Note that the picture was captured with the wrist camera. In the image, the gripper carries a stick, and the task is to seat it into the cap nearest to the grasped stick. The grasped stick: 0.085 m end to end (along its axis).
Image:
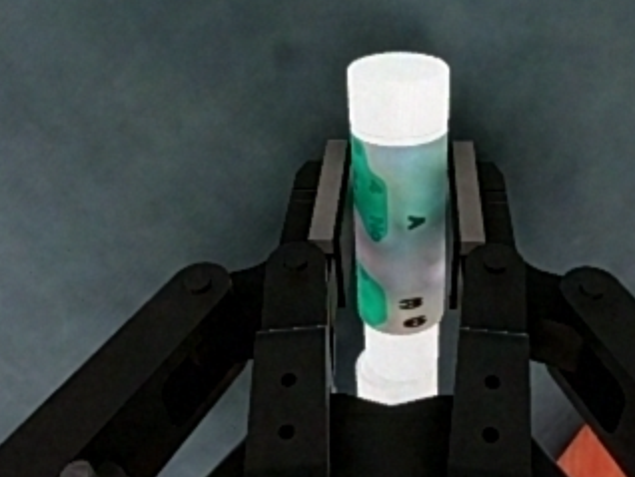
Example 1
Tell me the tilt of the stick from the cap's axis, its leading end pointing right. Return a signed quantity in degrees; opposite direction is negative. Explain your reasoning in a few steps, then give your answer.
Leading end at x=401, y=355
50 mm back along its center line: x=399, y=199
If it were straight, that would be at x=395, y=194
The difference has a component of 4.1 px right
At about 3.95 px/mm, that's 4.1 / 3.95 = 1.0 mm
Its tail end leans asin(1.0 / 50) = 1° that way, so its leading end points left
=> -1
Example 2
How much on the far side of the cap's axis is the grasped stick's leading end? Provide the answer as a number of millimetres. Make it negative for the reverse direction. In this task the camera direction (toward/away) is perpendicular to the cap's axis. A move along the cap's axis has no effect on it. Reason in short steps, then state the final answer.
Leading end at x=401, y=355, cap at x=396, y=363
Gap along the axis ≈ 6.5 mm
Pushed straight in, it lands at x=402, y=374
Its miss has a component of 10.9 px to the near side
Scale that way ≈ 2.25 px/mm
Offset = 10.9 / 2.25 = 4.8 mm
=> -4.8
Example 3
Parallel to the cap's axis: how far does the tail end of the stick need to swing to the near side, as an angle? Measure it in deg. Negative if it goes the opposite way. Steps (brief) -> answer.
If it were straight, the stick would be seen about 52° from end-on
It's seen about 49° from end-on
Its tail end leans 52 - 49 = 3° to the near side, so its leading end points to the far side
=> -3
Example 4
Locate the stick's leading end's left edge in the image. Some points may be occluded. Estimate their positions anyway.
x=366, y=356
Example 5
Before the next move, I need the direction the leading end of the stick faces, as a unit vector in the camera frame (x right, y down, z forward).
[0.01, 0.90, 0.43]
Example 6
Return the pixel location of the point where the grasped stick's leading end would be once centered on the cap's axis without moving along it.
x=395, y=345
